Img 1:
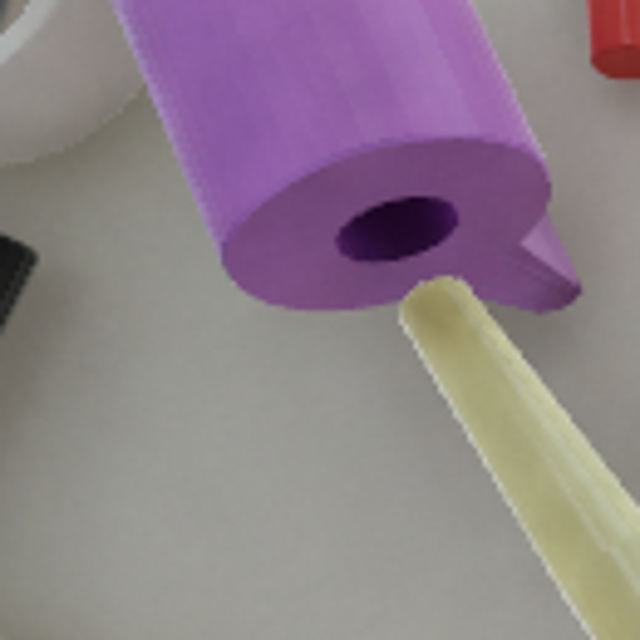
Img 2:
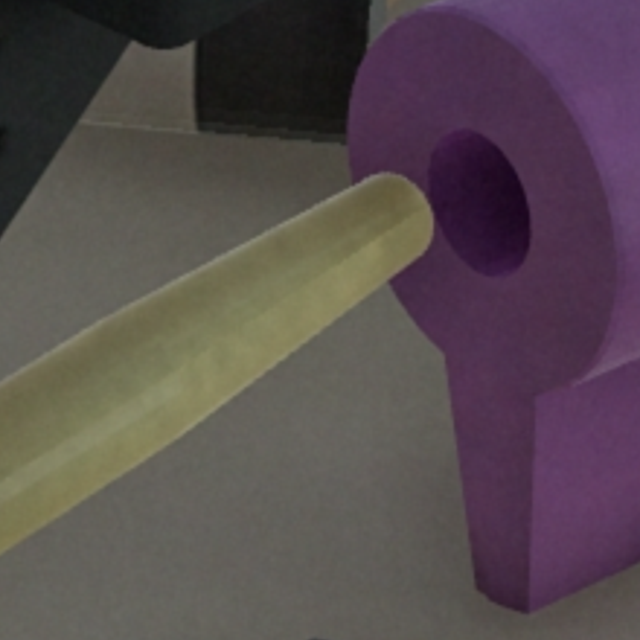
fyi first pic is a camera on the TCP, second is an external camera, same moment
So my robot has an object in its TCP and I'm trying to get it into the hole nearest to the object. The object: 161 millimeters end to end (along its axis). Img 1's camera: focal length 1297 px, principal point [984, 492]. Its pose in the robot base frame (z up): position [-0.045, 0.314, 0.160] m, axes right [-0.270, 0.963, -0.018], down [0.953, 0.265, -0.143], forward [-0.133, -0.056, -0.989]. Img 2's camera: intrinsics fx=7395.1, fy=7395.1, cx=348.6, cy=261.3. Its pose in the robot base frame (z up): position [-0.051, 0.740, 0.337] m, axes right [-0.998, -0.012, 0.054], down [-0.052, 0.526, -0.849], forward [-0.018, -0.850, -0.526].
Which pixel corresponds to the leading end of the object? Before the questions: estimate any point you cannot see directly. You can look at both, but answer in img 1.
[427, 293]

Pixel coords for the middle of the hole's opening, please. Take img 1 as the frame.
[398, 230]

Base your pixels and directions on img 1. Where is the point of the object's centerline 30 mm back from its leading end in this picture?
[601, 540]

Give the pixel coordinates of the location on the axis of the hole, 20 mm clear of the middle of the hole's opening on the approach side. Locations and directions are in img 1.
[475, 404]

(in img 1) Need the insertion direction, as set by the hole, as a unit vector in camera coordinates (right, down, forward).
[-0.44, -0.89, 0.14]

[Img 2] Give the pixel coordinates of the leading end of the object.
[405, 209]

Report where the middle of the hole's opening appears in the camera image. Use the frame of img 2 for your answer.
[479, 203]

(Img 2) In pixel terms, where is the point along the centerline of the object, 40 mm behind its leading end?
[70, 431]

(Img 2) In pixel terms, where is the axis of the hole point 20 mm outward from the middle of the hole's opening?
[286, 283]

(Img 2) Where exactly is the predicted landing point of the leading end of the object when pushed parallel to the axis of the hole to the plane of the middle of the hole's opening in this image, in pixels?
[490, 174]

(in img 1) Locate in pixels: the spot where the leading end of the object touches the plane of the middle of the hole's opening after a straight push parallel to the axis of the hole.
[393, 215]

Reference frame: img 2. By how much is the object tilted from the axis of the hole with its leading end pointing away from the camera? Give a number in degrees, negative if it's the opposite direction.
6.5

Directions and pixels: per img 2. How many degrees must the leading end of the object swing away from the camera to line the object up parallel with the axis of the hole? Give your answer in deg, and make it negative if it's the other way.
-6.5

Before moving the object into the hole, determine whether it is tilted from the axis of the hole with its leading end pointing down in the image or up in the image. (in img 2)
up

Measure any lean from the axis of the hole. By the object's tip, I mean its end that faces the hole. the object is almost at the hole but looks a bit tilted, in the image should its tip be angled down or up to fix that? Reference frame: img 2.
its tip should be angled down.

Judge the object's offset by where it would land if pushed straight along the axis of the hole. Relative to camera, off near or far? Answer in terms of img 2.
Near

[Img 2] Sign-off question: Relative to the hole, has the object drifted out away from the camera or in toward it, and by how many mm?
In toward the camera, 2.7 mm

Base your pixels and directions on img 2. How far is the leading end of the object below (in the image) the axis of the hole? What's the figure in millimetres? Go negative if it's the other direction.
-1.8

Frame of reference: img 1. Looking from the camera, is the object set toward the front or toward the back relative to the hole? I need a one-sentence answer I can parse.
It is set toward the front.

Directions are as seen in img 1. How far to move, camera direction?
3.2 mm away from the camera.
